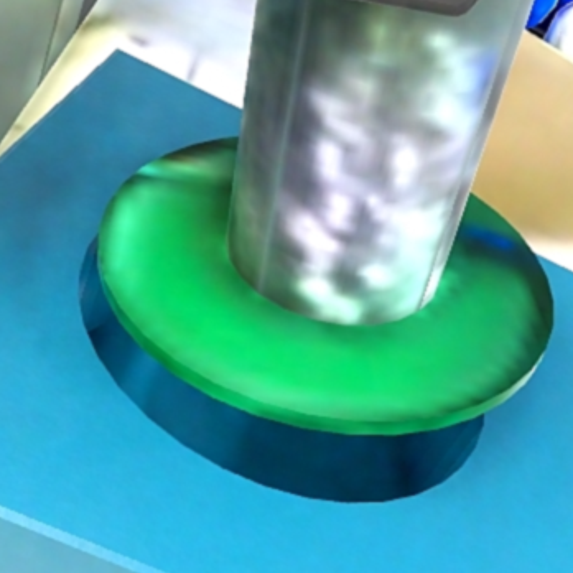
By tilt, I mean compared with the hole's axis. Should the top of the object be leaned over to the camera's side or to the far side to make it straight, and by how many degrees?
To the far side, 4 degrees.

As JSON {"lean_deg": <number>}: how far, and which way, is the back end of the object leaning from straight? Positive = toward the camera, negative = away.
{"lean_deg": 4}

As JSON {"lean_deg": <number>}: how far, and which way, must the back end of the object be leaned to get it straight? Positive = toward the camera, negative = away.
{"lean_deg": -4}

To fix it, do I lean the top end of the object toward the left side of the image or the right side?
Right side
